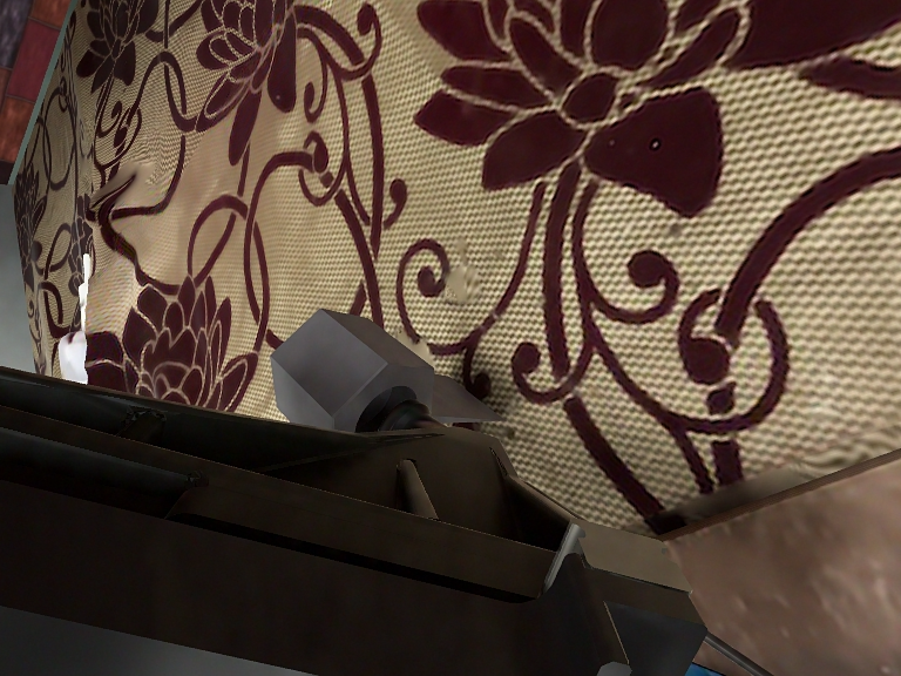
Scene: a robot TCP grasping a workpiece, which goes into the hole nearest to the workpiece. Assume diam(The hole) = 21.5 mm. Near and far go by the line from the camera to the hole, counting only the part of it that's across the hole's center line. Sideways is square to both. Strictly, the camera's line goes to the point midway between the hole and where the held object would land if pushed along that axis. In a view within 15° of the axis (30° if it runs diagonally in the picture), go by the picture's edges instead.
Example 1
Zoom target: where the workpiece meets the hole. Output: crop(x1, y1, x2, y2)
crop(310, 340, 450, 480)
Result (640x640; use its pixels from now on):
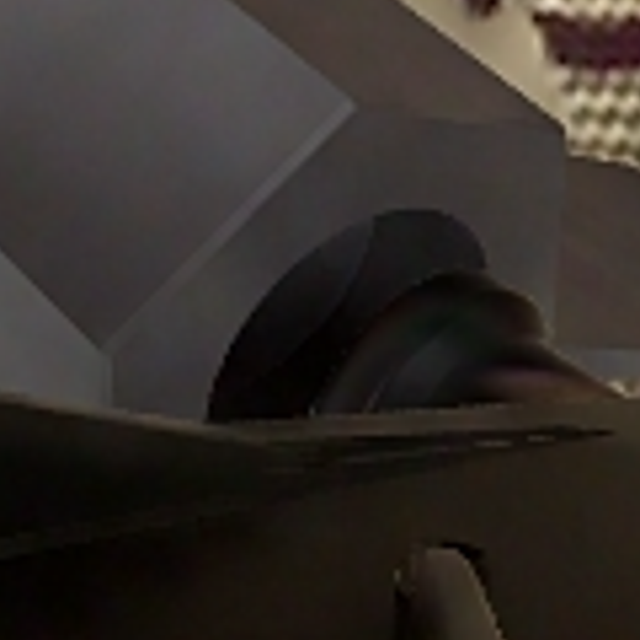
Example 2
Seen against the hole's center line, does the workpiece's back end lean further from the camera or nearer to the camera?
further
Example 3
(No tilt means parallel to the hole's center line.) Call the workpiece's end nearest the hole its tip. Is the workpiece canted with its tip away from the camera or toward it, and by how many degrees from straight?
Tip toward the camera, 3.4°
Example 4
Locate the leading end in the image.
(402, 395)
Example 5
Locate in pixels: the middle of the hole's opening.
(351, 360)
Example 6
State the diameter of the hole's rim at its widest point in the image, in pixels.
358
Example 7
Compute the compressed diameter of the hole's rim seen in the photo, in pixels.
205
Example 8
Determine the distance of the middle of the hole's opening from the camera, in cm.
16.0 cm
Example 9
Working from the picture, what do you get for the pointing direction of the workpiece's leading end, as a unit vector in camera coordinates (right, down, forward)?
[-0.76, -0.40, 0.51]
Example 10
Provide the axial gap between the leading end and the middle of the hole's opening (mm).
5
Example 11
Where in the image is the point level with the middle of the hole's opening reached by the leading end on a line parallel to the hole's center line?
(355, 353)
